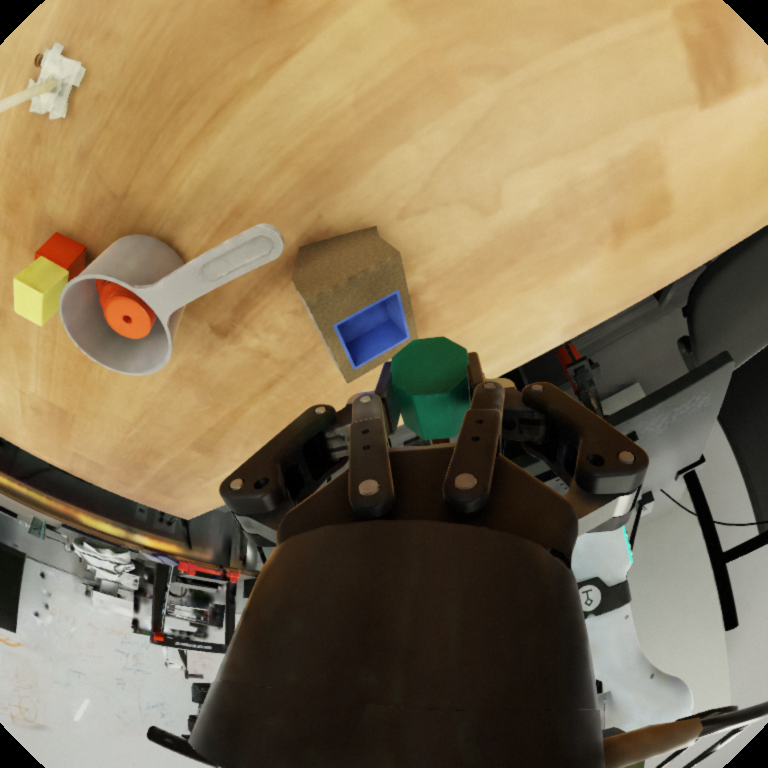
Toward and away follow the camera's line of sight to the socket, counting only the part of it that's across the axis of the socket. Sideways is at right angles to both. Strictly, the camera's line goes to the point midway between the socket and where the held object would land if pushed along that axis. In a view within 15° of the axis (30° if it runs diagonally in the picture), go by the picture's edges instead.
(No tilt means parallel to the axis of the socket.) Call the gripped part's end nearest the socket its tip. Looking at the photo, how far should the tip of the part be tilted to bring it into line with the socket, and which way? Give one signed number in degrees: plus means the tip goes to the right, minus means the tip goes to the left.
15°
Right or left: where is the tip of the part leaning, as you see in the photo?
left
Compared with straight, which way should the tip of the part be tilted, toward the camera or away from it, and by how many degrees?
Toward the camera, 2°
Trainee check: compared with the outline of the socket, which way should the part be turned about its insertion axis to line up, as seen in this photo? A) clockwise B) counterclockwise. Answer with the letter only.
B
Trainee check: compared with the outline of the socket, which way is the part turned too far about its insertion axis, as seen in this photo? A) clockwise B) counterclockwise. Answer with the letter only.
A
